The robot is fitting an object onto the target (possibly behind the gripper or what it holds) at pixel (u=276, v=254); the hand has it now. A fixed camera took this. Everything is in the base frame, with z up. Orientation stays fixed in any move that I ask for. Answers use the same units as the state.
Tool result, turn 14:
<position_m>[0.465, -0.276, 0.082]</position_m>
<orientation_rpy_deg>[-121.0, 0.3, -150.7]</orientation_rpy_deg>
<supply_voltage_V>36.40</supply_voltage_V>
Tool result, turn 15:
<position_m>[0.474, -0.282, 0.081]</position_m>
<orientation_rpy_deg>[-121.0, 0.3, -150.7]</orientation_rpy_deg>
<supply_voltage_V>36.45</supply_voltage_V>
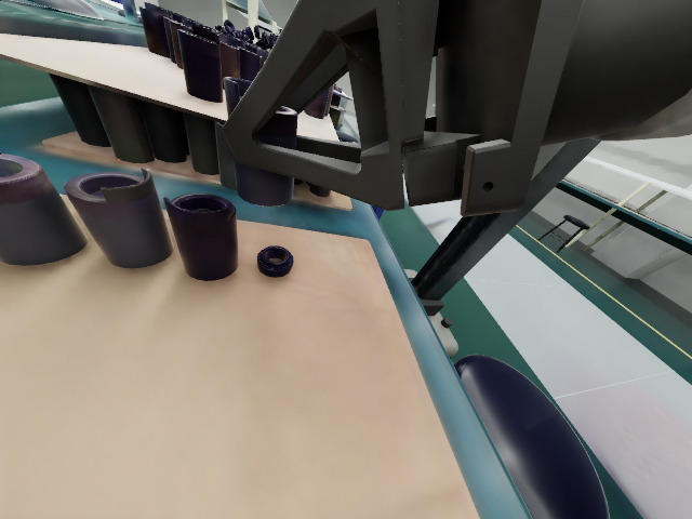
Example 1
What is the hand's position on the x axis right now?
0.474
